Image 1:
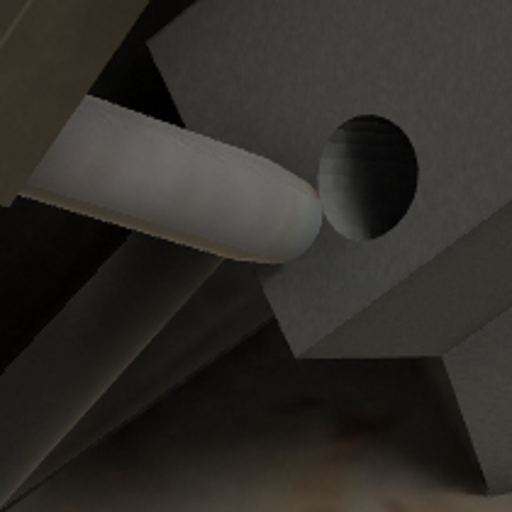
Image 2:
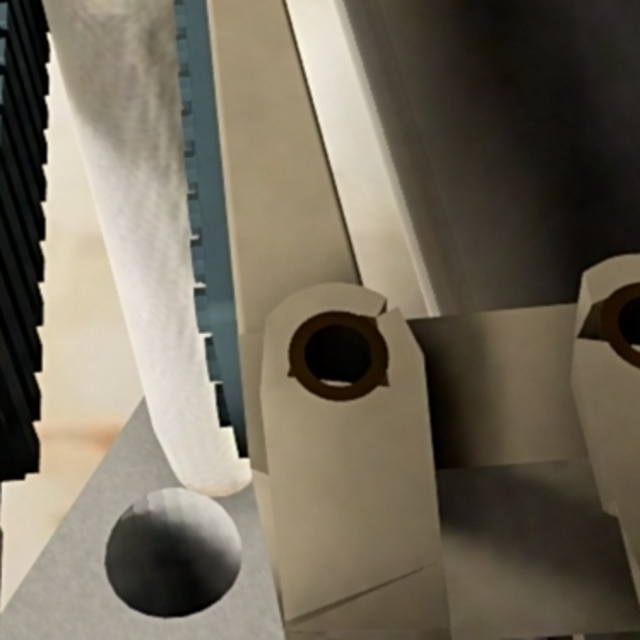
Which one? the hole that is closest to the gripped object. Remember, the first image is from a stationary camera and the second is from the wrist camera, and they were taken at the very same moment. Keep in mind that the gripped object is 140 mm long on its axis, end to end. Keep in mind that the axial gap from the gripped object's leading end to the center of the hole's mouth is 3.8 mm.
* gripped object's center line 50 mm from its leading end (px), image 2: x=161, y=208
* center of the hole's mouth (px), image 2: x=171, y=550
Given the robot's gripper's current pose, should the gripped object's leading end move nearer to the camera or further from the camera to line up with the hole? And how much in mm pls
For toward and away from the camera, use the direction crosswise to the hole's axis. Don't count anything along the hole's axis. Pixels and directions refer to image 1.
nearer, 11 mm
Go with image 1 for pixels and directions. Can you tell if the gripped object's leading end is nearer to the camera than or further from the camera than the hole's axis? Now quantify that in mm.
further, 11 mm
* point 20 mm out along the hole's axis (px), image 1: x=284, y=174
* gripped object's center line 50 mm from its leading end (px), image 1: x=97, y=163
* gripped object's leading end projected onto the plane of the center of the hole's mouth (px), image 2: x=219, y=473
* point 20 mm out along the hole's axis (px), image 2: x=150, y=438
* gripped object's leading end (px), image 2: x=216, y=453
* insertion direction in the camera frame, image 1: [0.54, 0.02, 0.84]
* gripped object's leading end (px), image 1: x=288, y=222
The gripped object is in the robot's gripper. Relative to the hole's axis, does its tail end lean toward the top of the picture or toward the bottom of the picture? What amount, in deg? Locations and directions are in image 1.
up, 8.0°
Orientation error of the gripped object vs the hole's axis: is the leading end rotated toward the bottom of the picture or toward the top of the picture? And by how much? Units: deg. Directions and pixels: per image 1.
down, 8.0°
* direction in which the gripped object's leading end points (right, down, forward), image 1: [0.45, 0.16, 0.88]
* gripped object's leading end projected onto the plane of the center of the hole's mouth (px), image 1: x=304, y=222
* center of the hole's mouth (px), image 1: x=367, y=178
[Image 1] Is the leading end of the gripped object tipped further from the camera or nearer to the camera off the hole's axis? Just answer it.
further
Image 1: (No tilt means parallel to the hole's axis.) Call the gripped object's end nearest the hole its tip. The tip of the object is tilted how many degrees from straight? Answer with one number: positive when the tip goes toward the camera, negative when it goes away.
-5.5°
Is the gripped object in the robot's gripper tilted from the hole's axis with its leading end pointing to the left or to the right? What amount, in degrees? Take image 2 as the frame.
right, 2.4°
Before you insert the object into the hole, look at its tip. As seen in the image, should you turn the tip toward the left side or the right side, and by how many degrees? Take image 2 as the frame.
The left side, 2.4 degrees
